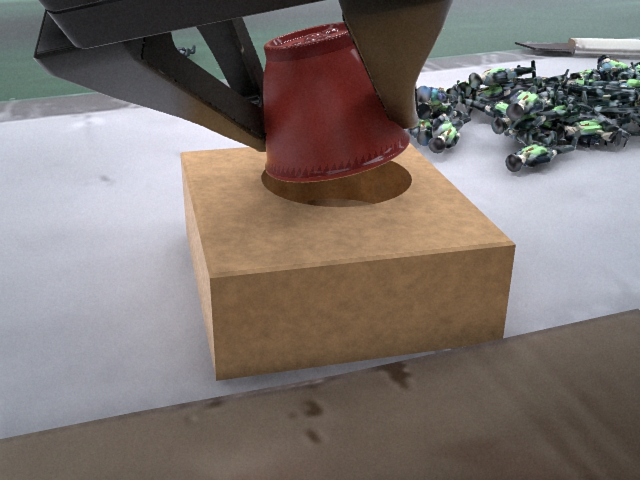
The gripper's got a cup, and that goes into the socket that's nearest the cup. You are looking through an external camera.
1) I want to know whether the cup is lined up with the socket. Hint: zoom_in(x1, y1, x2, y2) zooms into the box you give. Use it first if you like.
zoom_in(200, 0, 490, 290)
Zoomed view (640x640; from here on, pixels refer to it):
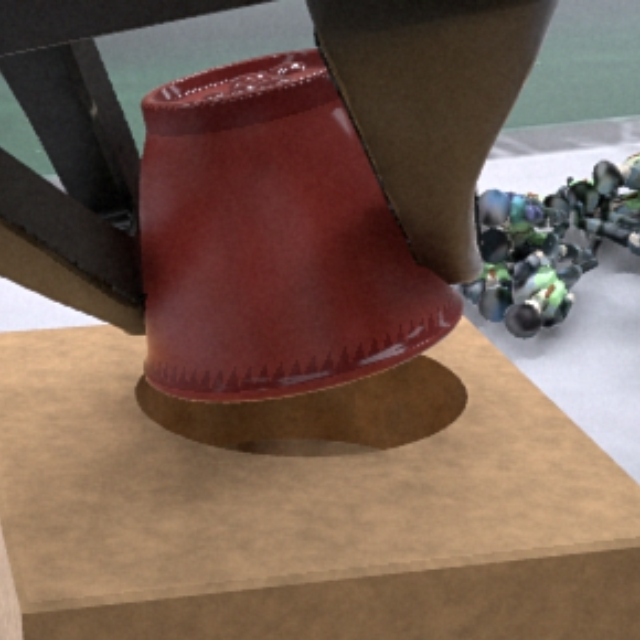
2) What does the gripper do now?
Swing the cup's top 13° right and 2° toward the camera, pivoting on its bottom. Then guide it straight in.
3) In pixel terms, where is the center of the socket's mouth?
[301, 389]
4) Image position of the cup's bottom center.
[303, 341]
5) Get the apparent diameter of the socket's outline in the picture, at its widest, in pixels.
331 px
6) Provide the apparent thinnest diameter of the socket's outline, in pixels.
124 px
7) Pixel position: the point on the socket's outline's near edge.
[299, 457]
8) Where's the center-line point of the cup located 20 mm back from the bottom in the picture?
[268, 177]
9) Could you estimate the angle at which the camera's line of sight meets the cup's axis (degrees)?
73°
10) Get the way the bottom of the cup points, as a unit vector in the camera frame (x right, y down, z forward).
[0.21, 0.89, 0.39]
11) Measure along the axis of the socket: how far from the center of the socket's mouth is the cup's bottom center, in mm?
6.4 mm
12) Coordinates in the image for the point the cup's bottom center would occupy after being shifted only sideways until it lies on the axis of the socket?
[302, 340]
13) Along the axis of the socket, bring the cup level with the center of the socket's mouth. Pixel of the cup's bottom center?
[302, 390]
